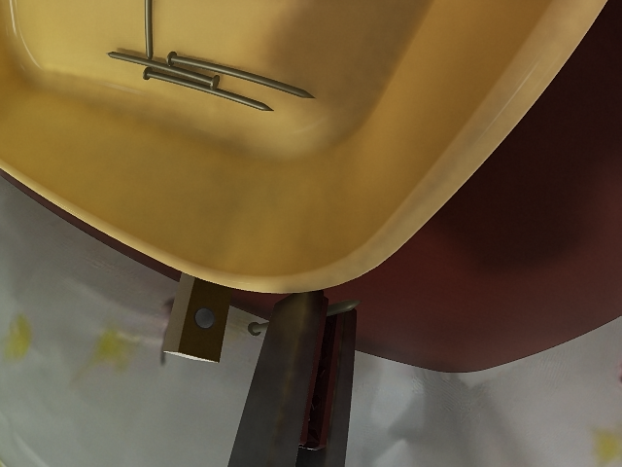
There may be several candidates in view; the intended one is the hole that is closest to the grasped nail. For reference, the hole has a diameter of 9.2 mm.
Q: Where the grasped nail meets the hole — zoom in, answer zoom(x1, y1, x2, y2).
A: zoom(150, 260, 280, 390)
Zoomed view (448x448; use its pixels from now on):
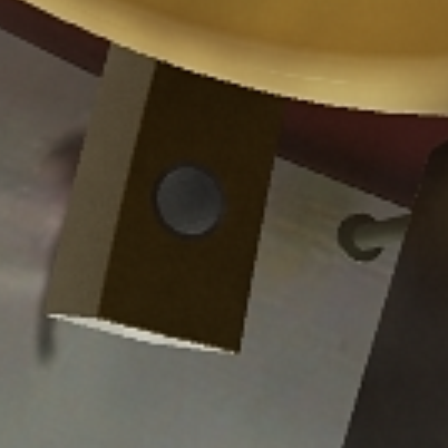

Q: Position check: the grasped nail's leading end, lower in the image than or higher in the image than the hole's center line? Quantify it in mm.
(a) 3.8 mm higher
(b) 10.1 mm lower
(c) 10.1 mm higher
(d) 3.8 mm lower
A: b

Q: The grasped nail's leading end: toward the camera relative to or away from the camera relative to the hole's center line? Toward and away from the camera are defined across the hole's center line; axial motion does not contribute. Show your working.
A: Leading end at x=359, y=238, hole at x=189, y=200
Gap along the axis ≈ 26.2 mm
Pushed straight in, it lands at x=279, y=252
Its miss has a component of 73.0 px away from the camera
Scale that way ≈ 6.55 px/mm
Offset = 73.0 / 6.55 = 11.1 mm
=> away
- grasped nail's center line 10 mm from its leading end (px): x=398, y=229
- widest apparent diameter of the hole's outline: 68 px
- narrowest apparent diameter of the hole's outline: 61 px
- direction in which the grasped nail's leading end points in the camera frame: [-0.60, 0.38, 0.71]
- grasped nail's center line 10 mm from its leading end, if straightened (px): x=398, y=231
